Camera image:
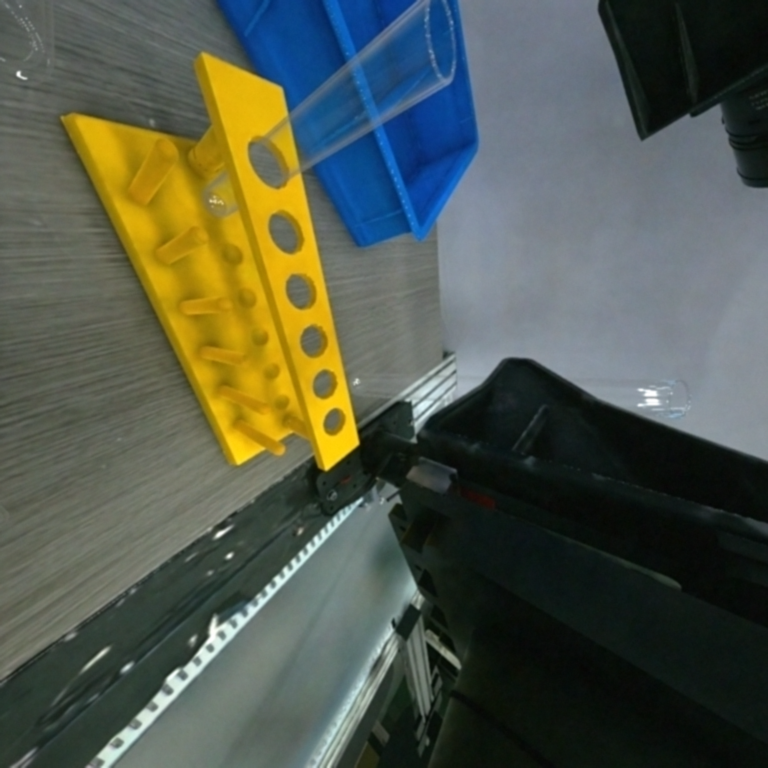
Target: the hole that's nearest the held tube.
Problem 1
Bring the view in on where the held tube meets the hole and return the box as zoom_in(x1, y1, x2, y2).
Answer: zoom_in(280, 310, 430, 460)
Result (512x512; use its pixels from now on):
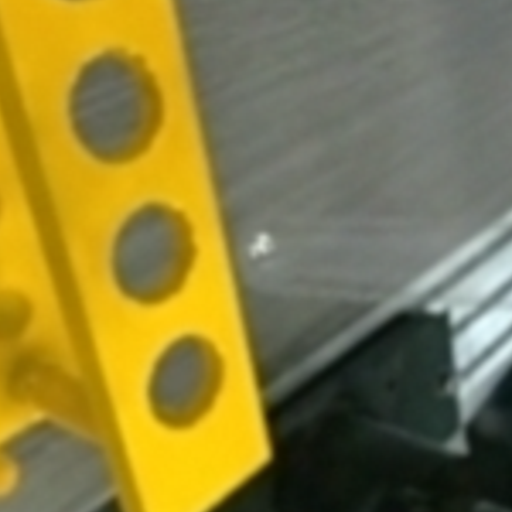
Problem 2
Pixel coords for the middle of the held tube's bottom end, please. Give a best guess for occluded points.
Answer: [243, 253]
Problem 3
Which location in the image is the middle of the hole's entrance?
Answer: [155, 253]
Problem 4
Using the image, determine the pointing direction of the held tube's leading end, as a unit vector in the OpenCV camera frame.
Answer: [-0.88, -0.04, 0.48]
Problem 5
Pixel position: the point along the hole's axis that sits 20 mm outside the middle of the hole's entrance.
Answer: [219, 269]
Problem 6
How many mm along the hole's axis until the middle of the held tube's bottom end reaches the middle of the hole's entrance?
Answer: 24.4 mm
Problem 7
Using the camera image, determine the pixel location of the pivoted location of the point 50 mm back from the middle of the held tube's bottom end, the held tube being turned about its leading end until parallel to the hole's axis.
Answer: [460, 301]
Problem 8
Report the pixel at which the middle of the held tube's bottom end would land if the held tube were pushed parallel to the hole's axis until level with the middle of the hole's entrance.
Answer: [163, 235]
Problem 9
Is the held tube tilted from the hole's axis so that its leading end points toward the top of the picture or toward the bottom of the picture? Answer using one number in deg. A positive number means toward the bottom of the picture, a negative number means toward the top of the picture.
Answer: 8
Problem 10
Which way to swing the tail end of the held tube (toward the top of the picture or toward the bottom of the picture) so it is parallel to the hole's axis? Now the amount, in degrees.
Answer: Down, 8°
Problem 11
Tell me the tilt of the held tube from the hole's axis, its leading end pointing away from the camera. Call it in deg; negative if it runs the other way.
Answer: -8
